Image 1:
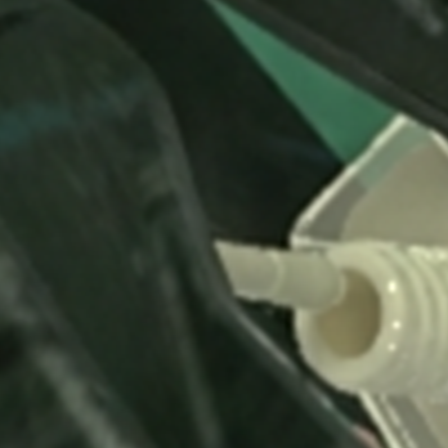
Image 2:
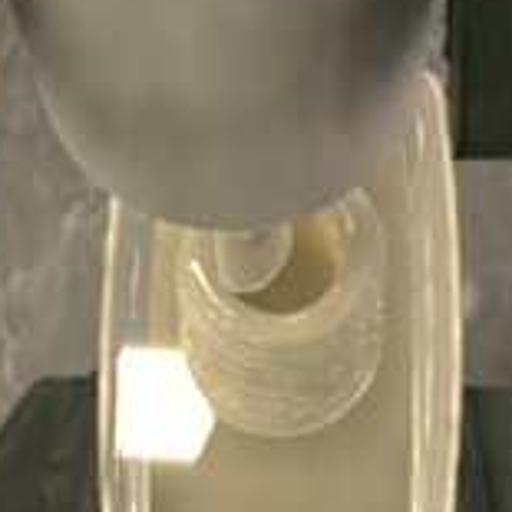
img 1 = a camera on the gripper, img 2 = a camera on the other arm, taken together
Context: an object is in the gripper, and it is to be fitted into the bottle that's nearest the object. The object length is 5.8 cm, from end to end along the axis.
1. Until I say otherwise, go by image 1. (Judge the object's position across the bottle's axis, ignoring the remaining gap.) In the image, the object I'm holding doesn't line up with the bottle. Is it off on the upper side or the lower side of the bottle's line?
upper
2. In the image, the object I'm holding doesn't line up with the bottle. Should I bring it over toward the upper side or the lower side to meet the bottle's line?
lower
